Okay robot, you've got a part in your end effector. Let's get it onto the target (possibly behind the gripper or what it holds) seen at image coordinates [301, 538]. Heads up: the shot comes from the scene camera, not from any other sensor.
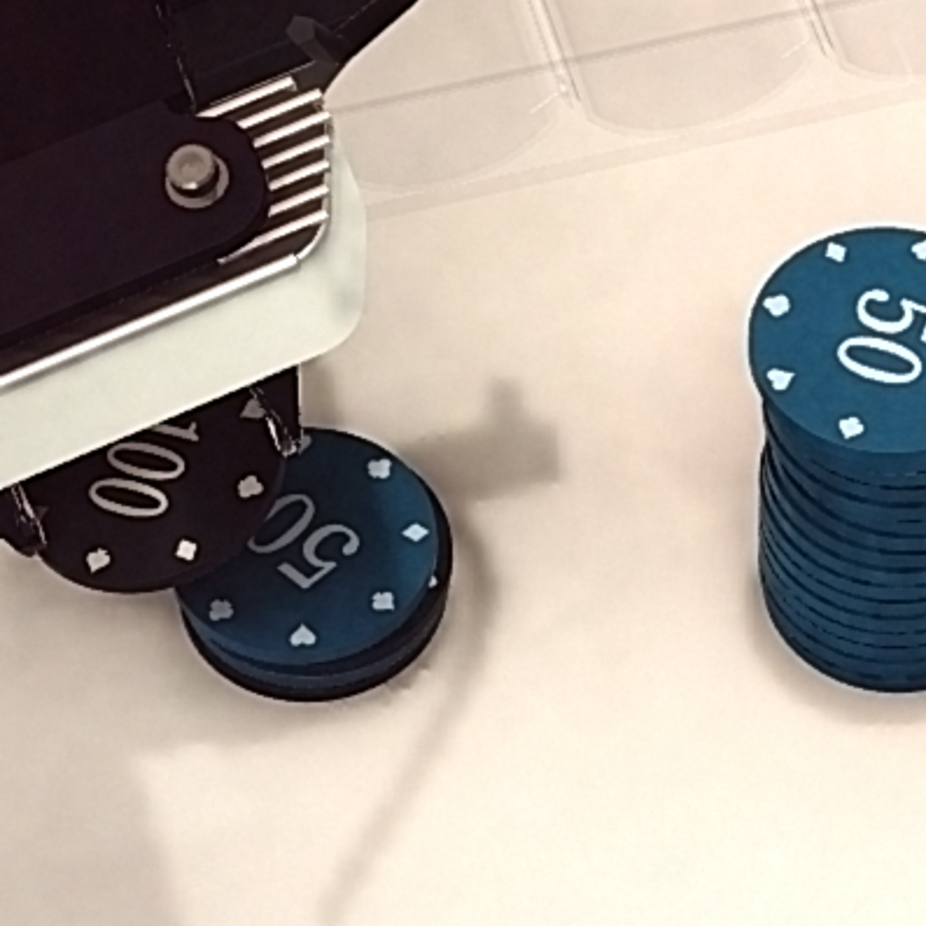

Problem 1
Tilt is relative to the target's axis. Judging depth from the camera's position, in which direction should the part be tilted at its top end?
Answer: Away from the camera's position
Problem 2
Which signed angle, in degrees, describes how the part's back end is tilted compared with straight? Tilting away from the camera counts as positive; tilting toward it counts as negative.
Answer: -2°
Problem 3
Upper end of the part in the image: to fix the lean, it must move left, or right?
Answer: right
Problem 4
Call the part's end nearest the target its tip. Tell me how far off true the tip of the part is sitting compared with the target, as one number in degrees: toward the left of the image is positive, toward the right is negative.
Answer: -10°
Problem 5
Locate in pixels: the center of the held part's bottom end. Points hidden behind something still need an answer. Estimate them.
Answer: [150, 472]
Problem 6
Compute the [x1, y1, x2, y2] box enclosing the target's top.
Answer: [164, 426, 436, 653]
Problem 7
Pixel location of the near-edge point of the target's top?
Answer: [317, 652]
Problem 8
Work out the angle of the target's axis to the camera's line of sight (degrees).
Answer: 34
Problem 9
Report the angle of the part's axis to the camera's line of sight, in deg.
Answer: 35
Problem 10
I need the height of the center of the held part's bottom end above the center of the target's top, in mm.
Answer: 17
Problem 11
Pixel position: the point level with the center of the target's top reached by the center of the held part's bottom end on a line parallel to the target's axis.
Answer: [160, 540]
